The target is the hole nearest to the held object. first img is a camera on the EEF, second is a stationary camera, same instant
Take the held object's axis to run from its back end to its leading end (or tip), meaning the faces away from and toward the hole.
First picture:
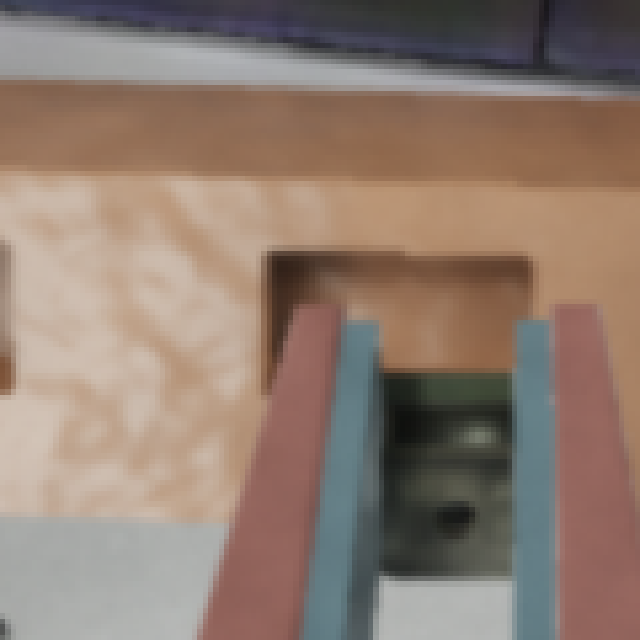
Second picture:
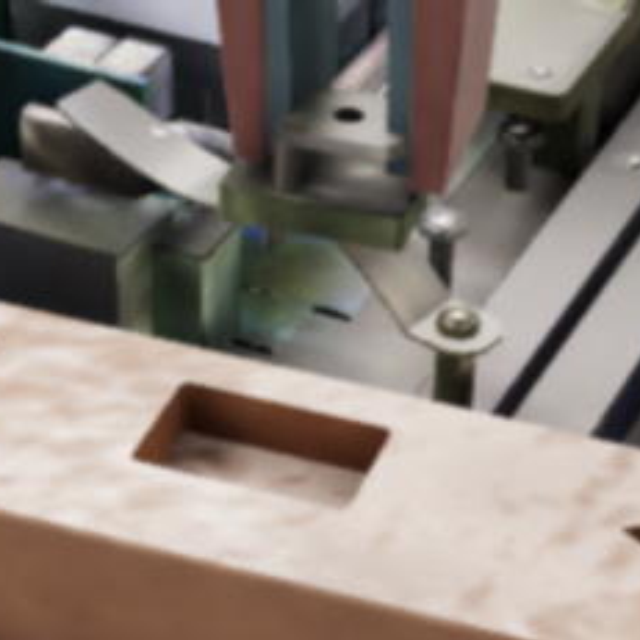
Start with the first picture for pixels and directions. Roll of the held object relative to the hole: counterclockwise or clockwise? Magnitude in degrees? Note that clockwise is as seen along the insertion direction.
3 deg counterclockwise

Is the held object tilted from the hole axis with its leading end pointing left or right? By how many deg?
1 deg right

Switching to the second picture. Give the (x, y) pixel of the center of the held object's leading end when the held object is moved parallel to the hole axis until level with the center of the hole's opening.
x=315, y=419

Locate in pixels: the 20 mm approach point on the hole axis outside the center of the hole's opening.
x=265, y=312

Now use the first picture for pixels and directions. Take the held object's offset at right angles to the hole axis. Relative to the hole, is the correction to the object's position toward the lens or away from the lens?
Away from the lens

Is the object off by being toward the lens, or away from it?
Toward the lens, 7.8 mm.

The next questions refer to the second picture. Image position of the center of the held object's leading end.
x=323, y=210

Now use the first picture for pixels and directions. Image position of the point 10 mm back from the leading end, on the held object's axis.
x=425, y=497

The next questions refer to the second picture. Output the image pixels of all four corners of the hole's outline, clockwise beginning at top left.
x=183, y=380, x=393, y=429, x=346, y=511, x=127, y=459

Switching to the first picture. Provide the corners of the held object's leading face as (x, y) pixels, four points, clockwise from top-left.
x=302, y=373, x=554, y=372, x=556, y=494, x=309, y=495

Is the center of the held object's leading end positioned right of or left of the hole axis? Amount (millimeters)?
4.1 mm right

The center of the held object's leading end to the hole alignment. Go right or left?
left

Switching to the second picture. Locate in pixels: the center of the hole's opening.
x=262, y=444

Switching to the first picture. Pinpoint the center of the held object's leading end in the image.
x=430, y=434

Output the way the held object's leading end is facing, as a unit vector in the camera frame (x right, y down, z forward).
[0.03, -0.28, 0.96]

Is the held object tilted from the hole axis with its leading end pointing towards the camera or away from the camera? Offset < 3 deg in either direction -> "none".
none

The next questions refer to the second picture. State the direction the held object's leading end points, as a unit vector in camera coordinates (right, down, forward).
[-0.05, 0.80, 0.60]

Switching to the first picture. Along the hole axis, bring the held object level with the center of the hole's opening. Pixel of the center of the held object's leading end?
x=440, y=269

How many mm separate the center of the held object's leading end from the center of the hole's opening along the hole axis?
31.4 mm

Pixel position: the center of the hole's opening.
x=397, y=331

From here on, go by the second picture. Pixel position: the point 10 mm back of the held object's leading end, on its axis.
x=325, y=138

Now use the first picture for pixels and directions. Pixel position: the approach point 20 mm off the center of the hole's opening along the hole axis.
x=387, y=435

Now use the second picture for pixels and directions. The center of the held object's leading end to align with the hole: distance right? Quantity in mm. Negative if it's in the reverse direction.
-6.7
